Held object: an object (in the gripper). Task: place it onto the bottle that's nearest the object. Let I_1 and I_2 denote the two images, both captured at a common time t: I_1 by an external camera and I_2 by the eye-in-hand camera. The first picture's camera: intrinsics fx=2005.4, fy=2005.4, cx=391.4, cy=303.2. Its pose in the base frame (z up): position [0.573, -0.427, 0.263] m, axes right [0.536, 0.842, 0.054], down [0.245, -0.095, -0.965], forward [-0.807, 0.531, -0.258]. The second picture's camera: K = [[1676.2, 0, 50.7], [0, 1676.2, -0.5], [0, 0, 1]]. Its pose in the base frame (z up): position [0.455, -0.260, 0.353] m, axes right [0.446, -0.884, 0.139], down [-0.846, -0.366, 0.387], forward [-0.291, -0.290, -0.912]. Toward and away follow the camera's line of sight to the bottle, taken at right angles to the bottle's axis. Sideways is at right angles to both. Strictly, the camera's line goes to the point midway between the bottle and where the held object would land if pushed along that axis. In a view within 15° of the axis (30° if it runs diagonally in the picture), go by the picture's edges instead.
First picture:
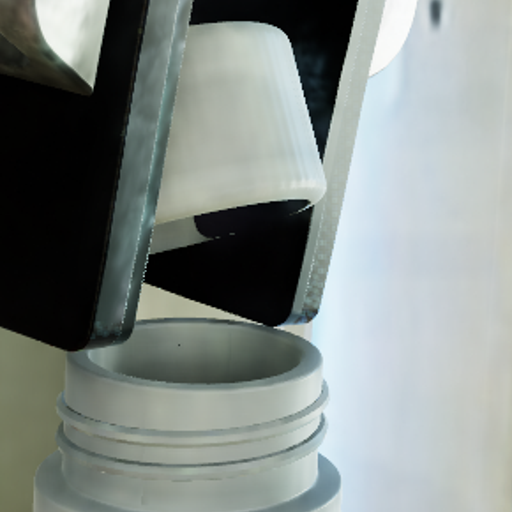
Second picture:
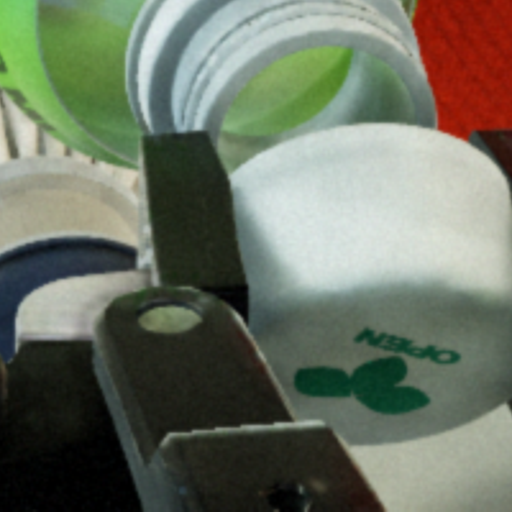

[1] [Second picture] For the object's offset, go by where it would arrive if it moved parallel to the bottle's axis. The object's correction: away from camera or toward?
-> Toward the camera.
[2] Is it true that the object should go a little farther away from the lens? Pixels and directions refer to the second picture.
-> No
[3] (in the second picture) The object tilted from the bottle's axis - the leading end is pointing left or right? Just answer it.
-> right
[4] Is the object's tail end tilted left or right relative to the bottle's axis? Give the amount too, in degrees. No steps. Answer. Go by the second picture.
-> 17 degrees left
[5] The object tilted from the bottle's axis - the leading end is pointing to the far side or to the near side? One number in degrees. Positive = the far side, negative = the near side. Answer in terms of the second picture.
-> -18
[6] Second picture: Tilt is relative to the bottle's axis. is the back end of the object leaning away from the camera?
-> yes
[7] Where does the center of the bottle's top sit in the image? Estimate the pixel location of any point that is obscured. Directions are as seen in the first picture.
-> [195, 350]
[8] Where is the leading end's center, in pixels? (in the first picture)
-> [180, 233]
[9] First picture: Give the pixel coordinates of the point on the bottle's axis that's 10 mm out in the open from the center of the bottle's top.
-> [198, 251]
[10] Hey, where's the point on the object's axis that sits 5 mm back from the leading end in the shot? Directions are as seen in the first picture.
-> [168, 184]
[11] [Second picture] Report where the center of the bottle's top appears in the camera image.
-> [318, 141]
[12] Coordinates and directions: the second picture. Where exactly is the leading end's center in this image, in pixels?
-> [353, 215]
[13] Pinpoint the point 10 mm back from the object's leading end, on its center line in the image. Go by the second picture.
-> [369, 302]
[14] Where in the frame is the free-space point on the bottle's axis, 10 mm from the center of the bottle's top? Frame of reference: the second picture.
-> [348, 188]
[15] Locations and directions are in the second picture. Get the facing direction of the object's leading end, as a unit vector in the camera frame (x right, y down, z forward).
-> [-0.02, -0.72, 0.69]
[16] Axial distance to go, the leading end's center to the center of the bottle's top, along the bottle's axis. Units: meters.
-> 0.0115 m
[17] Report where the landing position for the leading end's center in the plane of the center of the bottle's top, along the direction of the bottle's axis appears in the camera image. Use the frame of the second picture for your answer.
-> [319, 158]
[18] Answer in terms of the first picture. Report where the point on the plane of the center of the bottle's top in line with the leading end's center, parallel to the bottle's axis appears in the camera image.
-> [177, 347]
